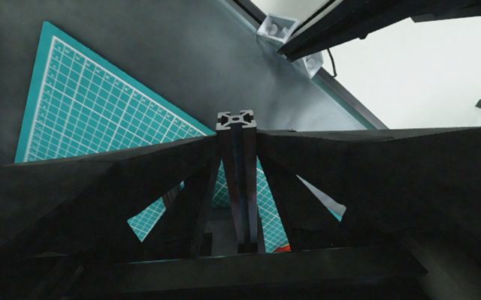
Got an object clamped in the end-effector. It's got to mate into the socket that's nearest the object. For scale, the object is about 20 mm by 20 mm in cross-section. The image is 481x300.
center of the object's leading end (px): (246, 233)
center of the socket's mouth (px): (247, 240)
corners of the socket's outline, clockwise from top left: (236, 230), (255, 229), (258, 252), (237, 253)
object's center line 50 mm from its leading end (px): (244, 209)
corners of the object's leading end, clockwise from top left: (237, 225), (254, 223), (257, 242), (238, 244)
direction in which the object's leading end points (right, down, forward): [0.07, 0.78, 0.62]
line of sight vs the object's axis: 23°
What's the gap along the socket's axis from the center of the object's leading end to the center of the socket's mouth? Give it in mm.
Can't tell exactly when looking along the axis: probably 0 to 13 mm. A look from the side would settle it.
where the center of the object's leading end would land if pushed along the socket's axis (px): (247, 234)
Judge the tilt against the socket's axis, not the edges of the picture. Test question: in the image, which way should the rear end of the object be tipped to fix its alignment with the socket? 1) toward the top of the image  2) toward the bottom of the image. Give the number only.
2
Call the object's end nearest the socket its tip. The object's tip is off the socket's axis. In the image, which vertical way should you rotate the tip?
Up
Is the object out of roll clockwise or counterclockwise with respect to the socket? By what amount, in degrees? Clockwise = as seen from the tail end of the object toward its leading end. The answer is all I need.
counterclockwise, 1°
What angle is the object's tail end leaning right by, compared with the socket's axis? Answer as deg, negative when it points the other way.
0
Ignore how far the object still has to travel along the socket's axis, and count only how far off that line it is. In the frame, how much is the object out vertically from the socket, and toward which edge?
6.4 mm, toward the top edge
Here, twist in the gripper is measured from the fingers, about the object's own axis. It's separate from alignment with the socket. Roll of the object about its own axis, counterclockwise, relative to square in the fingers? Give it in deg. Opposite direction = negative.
1
